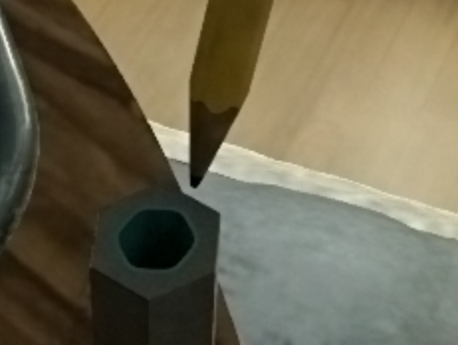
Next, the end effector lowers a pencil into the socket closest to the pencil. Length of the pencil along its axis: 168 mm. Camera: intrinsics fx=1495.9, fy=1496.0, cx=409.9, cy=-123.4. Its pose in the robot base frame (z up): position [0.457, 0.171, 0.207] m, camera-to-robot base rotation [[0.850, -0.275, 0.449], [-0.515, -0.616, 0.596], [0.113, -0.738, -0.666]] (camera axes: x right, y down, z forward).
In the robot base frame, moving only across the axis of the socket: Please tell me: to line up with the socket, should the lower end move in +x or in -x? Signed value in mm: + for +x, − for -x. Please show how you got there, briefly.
Move right ≈ -4.6 mm, along [0.90, -0.43, 0.00]
Move away from the camera ≈ -7.1 mm, along [0.43, 0.90, 0.00]
x: -4.6 × 0.9 + -7.1 × 0.43 = -7.2 mm
Answer: -7.2
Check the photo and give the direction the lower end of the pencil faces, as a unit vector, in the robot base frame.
[-0.18, -0.02, -0.98]
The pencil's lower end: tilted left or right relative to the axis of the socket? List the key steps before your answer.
Lower end at [193, 186]
20 mm back along its center line: [221, 76]
If it were straight, that would be at [196, 86]
The difference has a component of 25.4 px right
At about 8.36 px/mm, that's 25.4 / 8.36 = 3.0 mm
Its back end leans asin(3.0 / 20) = 9° that way, so its lower end points left
Answer: Left
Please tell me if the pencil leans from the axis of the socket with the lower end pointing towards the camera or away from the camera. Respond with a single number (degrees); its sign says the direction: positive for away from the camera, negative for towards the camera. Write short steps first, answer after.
If it were straight, the pencil would be seen about 36° from end-on
It's seen about 42° from end-on
Its back end leans 42 - 36 = 6° away from the camera, so its lower end points towards the camera
Answer: -6
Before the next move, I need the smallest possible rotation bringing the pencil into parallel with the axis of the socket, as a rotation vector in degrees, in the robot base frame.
[1, -10, 0]
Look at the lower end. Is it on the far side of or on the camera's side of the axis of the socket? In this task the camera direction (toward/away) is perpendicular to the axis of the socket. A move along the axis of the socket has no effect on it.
Far side
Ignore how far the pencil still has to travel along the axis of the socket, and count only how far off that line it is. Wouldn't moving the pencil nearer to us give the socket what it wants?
Yes
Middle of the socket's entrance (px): [156, 238]
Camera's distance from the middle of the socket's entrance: 19.6 cm
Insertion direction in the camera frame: [-0.11, 0.74, 0.67]
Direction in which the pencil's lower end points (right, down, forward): [-0.25, 0.79, 0.56]
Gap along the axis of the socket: 1.1 mm
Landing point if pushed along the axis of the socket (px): [193, 191]
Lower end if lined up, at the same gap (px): [156, 233]
